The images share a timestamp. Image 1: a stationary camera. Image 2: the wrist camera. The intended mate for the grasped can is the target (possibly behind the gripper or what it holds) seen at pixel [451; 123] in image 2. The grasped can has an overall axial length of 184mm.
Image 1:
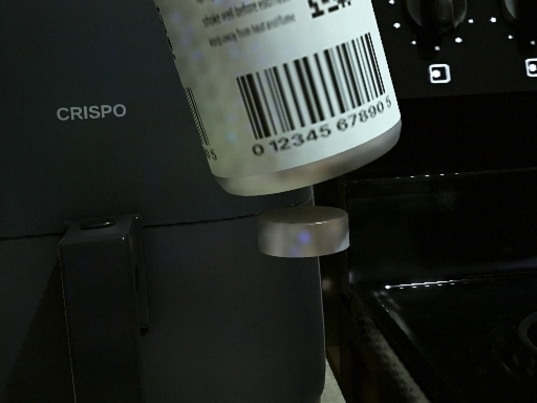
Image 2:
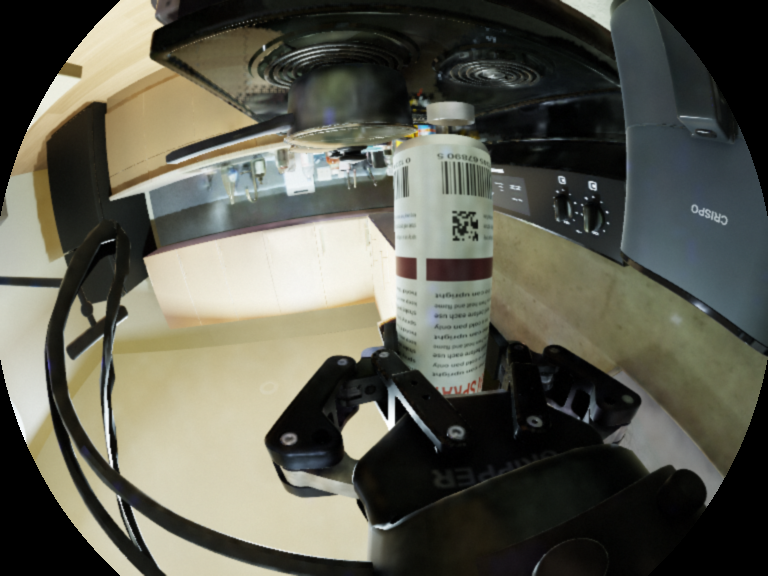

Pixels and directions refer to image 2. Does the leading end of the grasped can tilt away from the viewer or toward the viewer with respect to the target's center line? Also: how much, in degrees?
15.0° away
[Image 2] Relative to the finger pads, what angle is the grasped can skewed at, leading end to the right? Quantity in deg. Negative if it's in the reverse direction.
-0.3
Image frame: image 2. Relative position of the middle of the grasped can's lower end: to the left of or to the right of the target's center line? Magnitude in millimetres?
6 mm left
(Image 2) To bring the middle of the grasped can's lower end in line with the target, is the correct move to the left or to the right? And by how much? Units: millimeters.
6 mm right
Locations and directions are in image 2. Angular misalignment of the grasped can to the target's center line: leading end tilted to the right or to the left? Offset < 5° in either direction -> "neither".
neither
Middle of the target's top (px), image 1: (302,213)
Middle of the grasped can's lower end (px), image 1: (310,161)
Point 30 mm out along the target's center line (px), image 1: (296,107)
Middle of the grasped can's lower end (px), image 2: (441,149)
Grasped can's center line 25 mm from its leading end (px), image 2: (443,192)
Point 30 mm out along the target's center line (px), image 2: (453,175)
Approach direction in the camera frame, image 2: [-0.06, -0.90, -0.43]
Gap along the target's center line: 15 mm
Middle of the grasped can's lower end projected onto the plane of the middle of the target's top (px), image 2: (439,123)
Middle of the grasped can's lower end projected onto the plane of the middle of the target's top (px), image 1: (313,216)
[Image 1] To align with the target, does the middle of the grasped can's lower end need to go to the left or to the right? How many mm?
3 mm left
